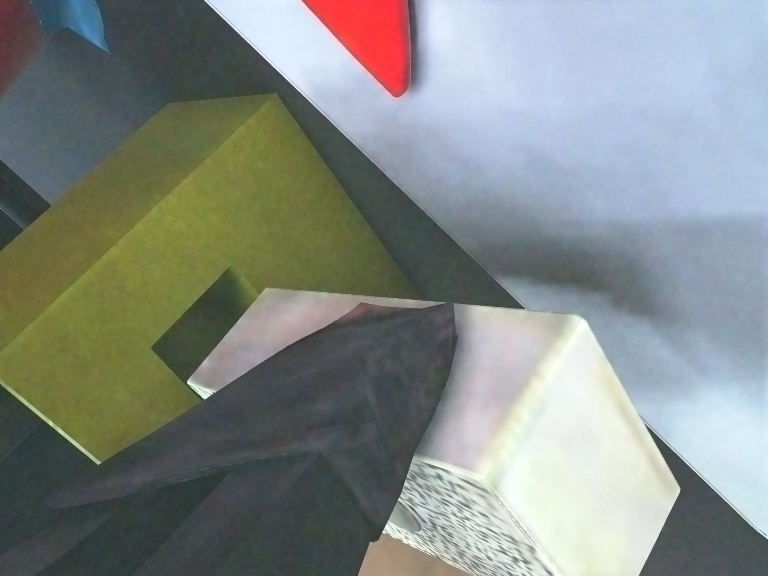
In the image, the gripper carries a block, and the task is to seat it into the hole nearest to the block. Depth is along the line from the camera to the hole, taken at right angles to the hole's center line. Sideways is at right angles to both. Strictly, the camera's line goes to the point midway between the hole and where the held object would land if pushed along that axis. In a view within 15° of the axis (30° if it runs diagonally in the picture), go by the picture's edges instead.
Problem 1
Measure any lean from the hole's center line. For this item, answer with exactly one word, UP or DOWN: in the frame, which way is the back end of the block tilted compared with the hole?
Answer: UP
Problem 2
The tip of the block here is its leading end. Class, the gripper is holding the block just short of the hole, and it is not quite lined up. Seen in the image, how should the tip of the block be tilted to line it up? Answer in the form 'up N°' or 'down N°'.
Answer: up 6°
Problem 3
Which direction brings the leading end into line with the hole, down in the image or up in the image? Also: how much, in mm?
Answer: Up, 1.7 mm
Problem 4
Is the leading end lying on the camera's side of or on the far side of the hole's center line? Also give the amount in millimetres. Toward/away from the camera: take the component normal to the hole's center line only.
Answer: Camera's side, 3.1 mm
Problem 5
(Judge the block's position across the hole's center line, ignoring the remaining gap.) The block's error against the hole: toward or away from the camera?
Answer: Toward
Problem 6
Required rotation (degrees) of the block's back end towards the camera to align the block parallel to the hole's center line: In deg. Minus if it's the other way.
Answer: -4
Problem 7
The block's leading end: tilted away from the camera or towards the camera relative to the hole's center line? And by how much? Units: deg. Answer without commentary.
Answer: Away, 4°
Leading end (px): [290, 396]
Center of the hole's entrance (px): [249, 366]
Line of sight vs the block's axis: 32°
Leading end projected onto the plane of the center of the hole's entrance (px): [233, 368]
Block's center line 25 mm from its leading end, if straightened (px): [368, 436]
